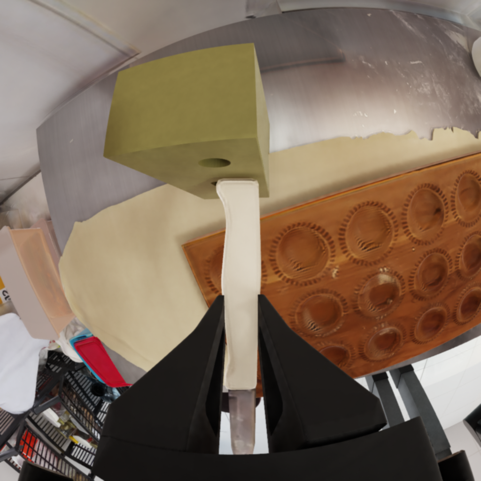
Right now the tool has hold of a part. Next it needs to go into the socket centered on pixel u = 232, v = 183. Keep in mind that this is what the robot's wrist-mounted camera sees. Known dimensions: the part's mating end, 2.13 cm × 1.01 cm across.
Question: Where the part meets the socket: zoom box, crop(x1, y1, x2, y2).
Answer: crop(90, 100, 330, 340)
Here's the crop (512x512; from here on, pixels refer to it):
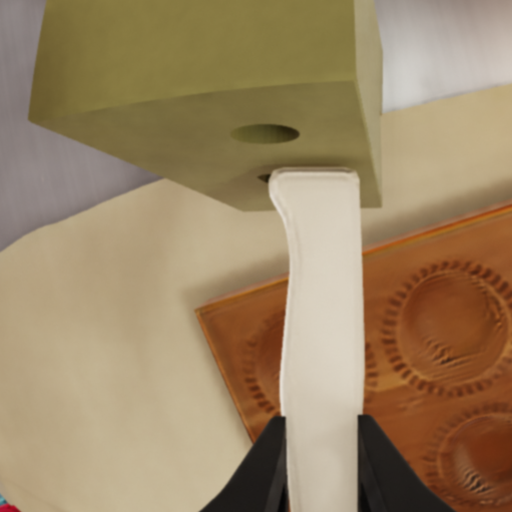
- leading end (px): [315, 171]
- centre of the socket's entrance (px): [304, 177]
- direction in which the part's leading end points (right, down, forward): [0.00, -1.00, 0.09]
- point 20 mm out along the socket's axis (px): [304, 252]
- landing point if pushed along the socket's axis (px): [315, 164]

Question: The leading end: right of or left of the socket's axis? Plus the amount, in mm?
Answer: 2.7 mm right

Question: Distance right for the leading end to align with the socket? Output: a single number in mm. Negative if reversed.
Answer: -2.7

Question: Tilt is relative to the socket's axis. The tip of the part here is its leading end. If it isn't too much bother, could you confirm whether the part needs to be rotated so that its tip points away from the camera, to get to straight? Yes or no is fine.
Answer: No

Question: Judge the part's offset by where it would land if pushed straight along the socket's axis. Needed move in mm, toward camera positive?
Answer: -16.3 mm

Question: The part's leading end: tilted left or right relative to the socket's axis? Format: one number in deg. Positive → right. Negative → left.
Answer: 0

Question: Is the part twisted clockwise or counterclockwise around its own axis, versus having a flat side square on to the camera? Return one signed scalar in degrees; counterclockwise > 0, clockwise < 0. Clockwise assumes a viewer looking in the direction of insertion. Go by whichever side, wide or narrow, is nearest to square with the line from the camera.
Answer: -1

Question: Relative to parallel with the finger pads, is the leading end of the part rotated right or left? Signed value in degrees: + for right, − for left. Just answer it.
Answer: 1

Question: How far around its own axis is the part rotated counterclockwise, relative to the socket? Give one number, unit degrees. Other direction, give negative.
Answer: -10

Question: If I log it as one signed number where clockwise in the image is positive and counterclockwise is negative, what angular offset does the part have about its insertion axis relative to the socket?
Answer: 10°
